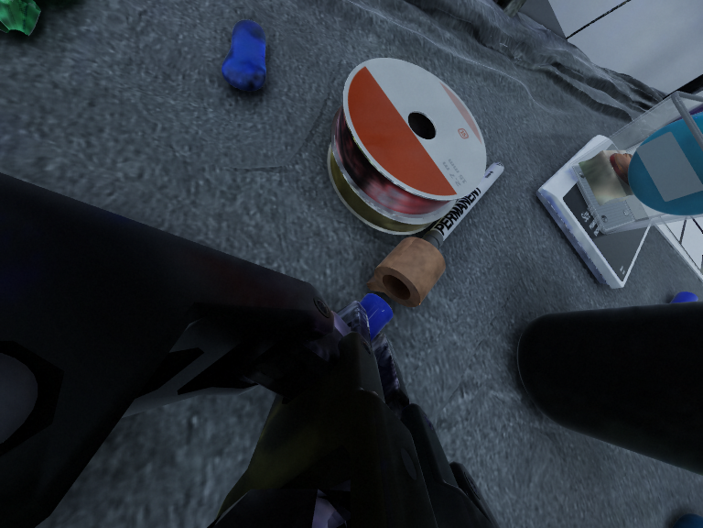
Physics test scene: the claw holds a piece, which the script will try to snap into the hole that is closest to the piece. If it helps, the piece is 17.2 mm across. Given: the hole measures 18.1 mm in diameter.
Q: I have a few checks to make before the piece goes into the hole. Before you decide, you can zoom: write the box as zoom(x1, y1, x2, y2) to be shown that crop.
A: zoom(350, 240, 450, 340)
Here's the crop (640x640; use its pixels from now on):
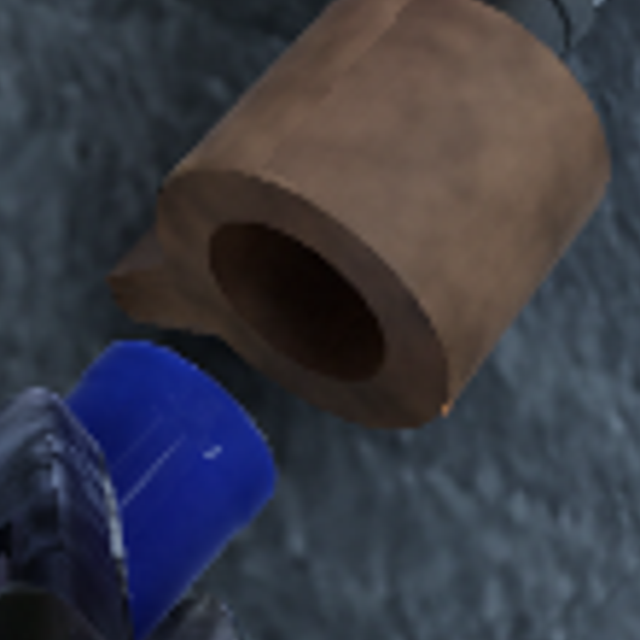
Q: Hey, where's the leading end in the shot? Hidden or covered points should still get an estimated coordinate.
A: [193, 415]
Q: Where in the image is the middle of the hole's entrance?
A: [293, 302]
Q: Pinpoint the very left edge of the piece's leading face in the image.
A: [112, 341]
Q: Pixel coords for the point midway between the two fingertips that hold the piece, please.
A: [33, 607]
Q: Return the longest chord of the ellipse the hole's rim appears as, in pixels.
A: 218
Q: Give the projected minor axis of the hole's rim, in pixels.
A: 101
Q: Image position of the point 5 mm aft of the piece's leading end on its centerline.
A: [154, 459]
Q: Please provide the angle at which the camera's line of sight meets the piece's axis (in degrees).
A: 67
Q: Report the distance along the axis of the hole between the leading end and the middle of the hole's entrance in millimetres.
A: 14.5 mm
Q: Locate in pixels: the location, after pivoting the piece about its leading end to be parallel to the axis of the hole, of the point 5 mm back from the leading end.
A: [154, 460]
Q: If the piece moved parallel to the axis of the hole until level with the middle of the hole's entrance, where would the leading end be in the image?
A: [296, 292]
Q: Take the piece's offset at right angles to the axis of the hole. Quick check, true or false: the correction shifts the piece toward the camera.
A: False
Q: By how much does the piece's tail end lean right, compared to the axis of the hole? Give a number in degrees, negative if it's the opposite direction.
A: -1
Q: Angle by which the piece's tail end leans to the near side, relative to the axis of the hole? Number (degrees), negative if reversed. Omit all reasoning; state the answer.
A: 0
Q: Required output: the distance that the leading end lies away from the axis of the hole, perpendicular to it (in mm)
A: 1.7
